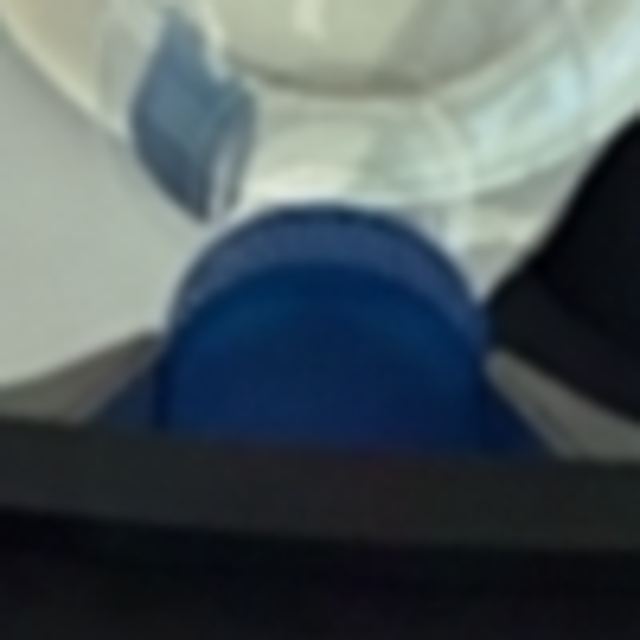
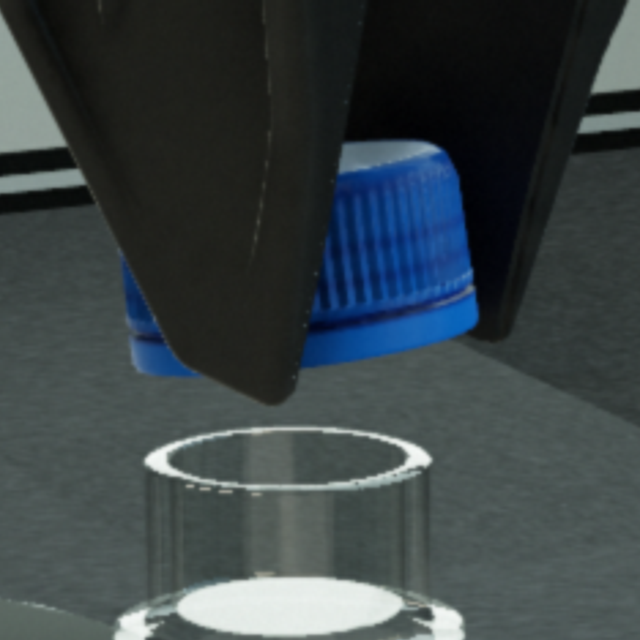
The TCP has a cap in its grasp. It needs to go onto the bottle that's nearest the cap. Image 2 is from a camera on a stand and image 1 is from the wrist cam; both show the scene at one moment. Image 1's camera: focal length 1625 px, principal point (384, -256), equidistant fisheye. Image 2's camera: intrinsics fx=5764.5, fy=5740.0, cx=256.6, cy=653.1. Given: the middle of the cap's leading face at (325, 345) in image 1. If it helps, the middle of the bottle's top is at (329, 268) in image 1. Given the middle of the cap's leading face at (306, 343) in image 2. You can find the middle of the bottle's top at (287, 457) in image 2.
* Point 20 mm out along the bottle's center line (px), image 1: (321, 379)
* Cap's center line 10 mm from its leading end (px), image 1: (321, 391)
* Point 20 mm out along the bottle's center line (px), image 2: (284, 246)
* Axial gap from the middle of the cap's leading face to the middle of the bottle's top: 11.1 mm
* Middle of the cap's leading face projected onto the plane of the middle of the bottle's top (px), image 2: (307, 460)
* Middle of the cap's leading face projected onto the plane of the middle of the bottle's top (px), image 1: (330, 285)

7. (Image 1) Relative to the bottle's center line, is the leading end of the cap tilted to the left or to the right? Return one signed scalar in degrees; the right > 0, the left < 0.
0.8

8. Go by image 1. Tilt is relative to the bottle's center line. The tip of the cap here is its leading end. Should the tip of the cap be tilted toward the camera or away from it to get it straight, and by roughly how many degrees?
Toward the camera, 8.2°

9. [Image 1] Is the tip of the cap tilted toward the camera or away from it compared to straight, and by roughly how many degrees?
Away from the camera, 8.2°

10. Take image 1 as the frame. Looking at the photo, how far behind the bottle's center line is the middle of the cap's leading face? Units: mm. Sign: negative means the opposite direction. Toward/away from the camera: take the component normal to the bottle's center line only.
2.2

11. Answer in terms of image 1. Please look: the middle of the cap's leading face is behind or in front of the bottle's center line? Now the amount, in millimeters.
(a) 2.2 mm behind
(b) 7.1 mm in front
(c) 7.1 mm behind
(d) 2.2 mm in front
a
